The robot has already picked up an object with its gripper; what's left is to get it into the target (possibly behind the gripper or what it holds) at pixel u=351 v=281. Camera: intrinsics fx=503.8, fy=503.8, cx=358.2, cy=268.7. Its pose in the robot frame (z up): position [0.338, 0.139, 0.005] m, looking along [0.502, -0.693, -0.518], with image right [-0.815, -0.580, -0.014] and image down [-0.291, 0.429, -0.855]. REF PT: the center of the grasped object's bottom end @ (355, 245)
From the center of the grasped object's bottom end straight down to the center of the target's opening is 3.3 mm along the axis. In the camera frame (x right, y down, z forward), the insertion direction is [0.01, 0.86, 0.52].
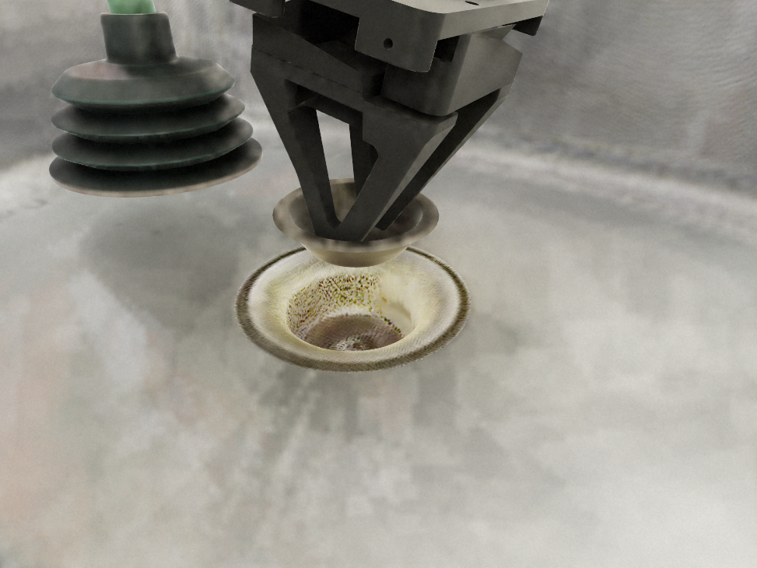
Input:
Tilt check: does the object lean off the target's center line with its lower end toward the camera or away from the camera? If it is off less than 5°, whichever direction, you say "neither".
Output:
neither
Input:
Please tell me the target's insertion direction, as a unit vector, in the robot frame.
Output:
[0.00, 0.00, -1.00]
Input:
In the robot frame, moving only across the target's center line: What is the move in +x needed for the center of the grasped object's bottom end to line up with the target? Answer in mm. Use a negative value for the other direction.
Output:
-12.9
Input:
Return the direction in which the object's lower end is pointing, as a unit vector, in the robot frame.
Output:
[0.03, -0.01, -1.00]
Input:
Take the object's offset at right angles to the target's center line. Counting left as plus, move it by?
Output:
2.2 mm
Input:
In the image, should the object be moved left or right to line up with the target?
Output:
Left
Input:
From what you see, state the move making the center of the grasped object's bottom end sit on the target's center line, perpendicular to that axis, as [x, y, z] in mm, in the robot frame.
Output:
[-12.9, 21.0, 0.0]
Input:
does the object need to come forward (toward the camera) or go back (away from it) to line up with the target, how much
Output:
forward, 24.6 mm
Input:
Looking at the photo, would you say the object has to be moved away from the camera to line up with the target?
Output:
No
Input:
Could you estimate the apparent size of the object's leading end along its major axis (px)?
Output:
95
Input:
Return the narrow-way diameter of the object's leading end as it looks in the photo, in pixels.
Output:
47
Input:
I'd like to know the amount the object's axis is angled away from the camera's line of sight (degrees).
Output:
60
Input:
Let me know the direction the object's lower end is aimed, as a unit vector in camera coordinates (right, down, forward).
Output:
[-0.01, 0.84, 0.54]
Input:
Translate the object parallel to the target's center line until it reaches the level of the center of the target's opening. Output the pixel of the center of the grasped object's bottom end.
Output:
(355, 251)
